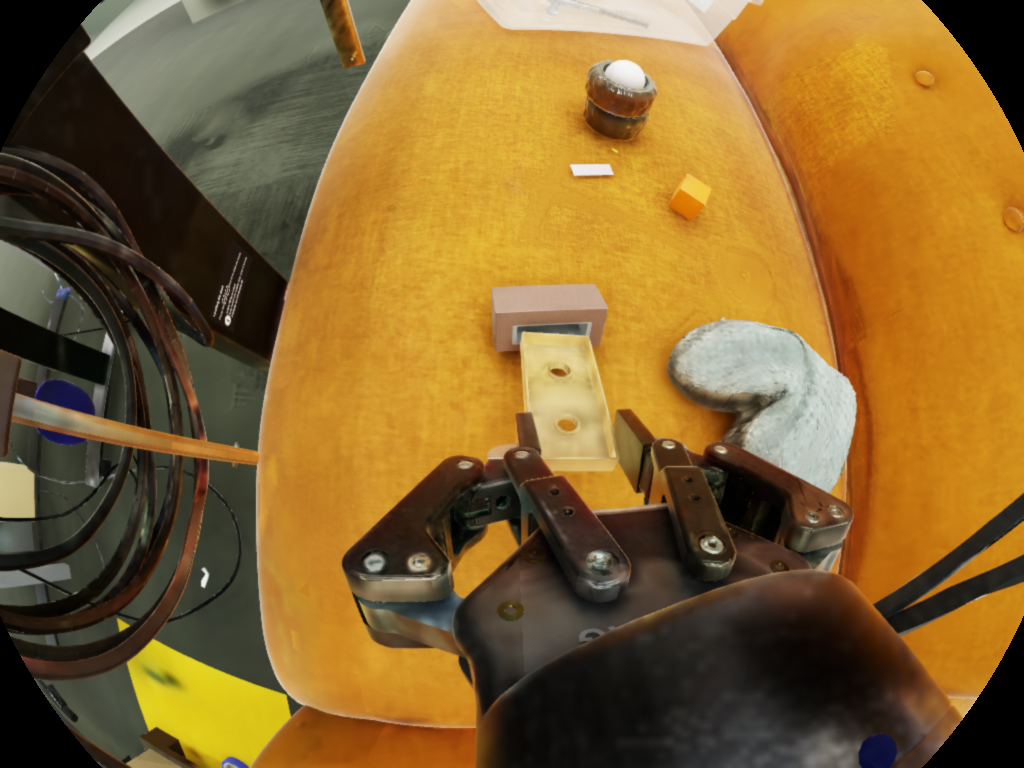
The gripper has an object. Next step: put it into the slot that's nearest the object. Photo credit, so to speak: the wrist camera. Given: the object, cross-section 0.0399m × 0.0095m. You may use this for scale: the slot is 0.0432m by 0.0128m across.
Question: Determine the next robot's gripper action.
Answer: Swing the object's rear end 5 deg to the right and 3 deg further from the camera, pivoting on its leading end. Roll it 3 deg anticlockwise, as seen from its rear end. Shift the object 1.7 mm further from the camera. Then guide it straight in.
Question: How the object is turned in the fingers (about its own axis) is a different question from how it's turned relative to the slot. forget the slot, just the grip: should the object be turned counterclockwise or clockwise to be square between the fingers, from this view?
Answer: counterclockwise
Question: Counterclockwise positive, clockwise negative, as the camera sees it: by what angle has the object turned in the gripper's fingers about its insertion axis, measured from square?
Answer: -4°
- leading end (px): (554, 339)
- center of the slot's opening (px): (552, 333)
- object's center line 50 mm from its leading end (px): (564, 402)
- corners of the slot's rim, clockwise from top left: (517, 326), (587, 323), (584, 339), (516, 343)
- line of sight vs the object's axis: 38 deg
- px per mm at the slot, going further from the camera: 1.3
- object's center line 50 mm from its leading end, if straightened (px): (575, 403)
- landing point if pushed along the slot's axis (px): (551, 331)
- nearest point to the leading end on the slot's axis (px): (555, 341)
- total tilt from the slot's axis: 6 deg
